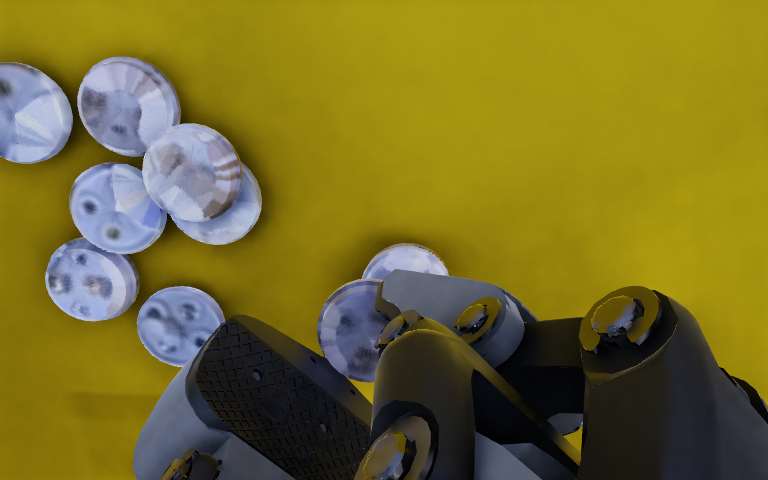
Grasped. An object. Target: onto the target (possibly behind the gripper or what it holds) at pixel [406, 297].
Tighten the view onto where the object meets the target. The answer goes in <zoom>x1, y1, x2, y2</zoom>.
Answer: <zoom>210, 180, 480, 450</zoom>
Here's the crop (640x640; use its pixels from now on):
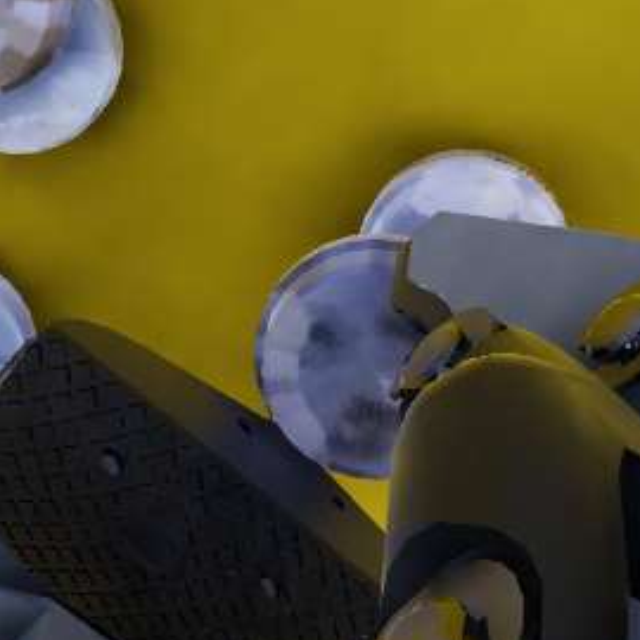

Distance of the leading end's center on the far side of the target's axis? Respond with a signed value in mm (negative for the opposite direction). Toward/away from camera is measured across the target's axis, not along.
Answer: 1

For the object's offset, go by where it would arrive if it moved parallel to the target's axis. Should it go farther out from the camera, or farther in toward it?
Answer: Farther in toward the camera, 1 mm.

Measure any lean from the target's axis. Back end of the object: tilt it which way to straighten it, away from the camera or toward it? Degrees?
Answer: Away from the camera, 7.8°

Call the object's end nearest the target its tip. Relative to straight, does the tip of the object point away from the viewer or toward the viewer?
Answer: away

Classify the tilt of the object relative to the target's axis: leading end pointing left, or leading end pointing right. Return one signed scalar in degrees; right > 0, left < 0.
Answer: 3.9

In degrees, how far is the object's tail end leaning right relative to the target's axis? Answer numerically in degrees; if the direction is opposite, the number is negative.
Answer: -3.9
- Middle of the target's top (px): (465, 277)
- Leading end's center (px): (381, 350)
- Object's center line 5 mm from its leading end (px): (376, 368)
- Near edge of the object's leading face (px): (379, 231)
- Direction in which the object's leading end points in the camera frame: [0.07, -0.19, 0.98]
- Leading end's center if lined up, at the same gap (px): (471, 343)
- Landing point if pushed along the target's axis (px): (384, 284)
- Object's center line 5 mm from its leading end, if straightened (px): (379, 374)
